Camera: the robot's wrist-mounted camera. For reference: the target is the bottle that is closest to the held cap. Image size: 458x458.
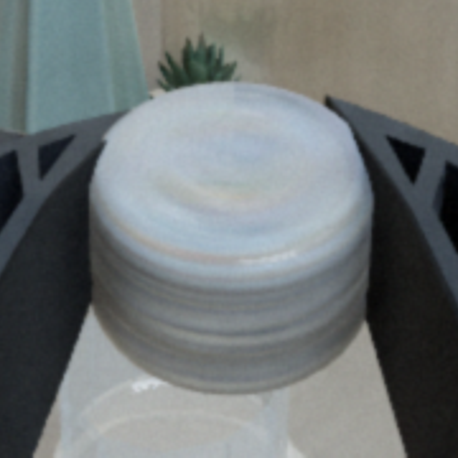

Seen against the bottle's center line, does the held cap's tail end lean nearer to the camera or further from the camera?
nearer
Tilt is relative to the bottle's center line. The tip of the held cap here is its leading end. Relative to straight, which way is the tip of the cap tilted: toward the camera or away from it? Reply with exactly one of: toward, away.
away
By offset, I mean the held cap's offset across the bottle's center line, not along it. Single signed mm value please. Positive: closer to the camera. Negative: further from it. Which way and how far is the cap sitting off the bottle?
1.0
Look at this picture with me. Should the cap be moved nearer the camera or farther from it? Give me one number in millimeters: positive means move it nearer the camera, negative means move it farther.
-1.0 mm
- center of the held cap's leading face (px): x=230, y=269
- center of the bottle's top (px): x=173, y=361
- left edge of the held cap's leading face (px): x=90, y=271
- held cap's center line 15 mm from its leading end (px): x=231, y=188
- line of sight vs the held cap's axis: 43.6 deg
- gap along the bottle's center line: 16.6 mm
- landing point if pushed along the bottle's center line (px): x=229, y=365
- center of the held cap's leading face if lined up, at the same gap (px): x=173, y=265
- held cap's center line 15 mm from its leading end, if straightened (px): x=232, y=176
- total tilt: 11.4 deg
